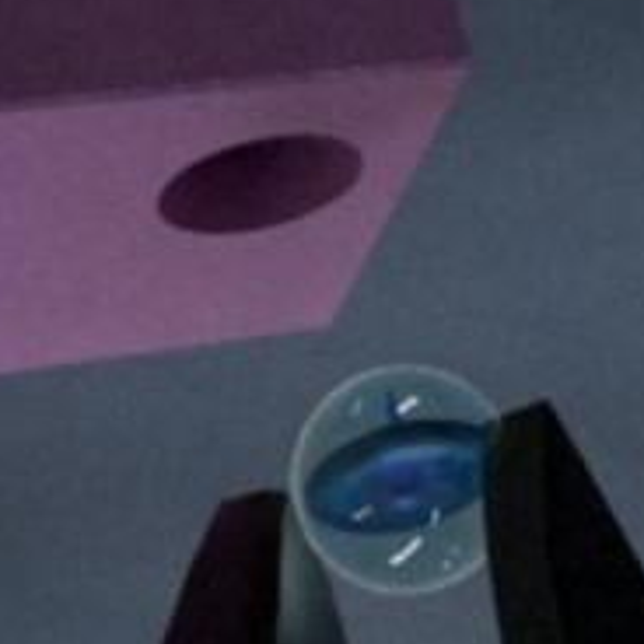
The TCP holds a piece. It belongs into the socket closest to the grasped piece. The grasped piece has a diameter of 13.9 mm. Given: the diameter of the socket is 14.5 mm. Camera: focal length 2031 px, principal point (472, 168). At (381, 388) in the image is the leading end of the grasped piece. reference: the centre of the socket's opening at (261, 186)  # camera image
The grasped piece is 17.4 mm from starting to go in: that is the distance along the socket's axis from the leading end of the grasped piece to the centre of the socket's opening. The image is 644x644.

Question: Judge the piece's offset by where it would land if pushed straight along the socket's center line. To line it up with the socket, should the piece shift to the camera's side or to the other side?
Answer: the other side
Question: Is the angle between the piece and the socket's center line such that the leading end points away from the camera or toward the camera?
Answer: Away
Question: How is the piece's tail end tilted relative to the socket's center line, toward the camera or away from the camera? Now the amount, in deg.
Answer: Toward, 16 degrees
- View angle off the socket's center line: 65 degrees
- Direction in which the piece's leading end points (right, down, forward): [-0.24, -0.74, 0.63]
